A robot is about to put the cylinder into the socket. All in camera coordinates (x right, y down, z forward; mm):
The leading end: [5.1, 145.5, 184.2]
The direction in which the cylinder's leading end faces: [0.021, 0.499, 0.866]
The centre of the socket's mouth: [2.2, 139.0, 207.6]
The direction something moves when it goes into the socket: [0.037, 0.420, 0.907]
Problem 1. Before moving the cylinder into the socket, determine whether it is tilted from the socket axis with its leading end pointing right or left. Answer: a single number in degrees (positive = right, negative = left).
-1
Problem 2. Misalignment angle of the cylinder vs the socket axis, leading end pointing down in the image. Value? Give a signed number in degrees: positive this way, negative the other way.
5
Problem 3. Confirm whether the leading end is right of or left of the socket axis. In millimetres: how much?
Right, 3.7 mm
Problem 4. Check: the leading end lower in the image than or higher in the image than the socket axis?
Lower
